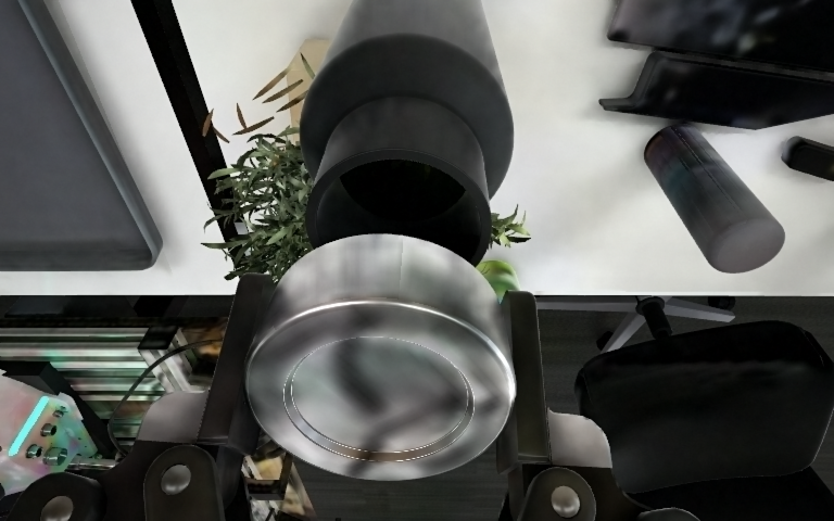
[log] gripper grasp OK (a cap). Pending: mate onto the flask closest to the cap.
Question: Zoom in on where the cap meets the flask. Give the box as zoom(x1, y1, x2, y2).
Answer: zoom(160, 71, 610, 521)
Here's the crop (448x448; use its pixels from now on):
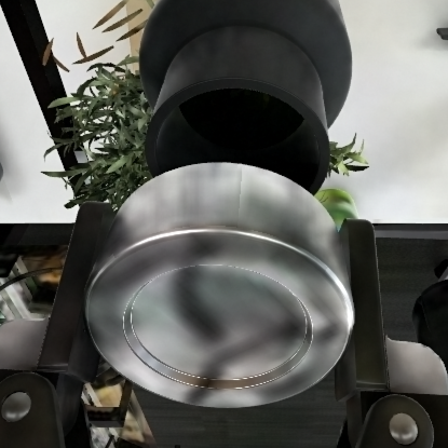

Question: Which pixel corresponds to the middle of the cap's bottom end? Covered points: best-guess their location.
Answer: [225, 259]

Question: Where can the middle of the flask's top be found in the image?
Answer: [237, 161]

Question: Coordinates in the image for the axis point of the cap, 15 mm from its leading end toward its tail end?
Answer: [220, 306]

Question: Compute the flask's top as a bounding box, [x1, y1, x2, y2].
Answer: [144, 77, 331, 226]

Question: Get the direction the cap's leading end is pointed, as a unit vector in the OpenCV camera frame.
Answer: [0.02, -0.57, 0.82]

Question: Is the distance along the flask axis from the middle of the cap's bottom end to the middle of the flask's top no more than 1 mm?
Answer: No

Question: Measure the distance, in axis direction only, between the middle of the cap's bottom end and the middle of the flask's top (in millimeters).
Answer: 22.9

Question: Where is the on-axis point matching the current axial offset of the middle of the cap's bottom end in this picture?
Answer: [231, 223]

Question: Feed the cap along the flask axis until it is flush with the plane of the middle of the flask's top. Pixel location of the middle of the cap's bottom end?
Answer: [232, 197]

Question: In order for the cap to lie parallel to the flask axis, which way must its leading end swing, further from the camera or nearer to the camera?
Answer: Nearer

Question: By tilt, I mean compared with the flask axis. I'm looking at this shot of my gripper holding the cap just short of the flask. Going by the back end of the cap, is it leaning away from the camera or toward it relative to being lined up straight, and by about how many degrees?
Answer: Toward the camera, 7.1°

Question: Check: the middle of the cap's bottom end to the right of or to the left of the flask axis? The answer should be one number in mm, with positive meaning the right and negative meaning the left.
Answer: -0.4

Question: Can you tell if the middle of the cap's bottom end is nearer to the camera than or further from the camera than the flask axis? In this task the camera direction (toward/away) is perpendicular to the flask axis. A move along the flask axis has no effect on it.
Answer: Further

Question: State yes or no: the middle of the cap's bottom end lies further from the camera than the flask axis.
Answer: Yes
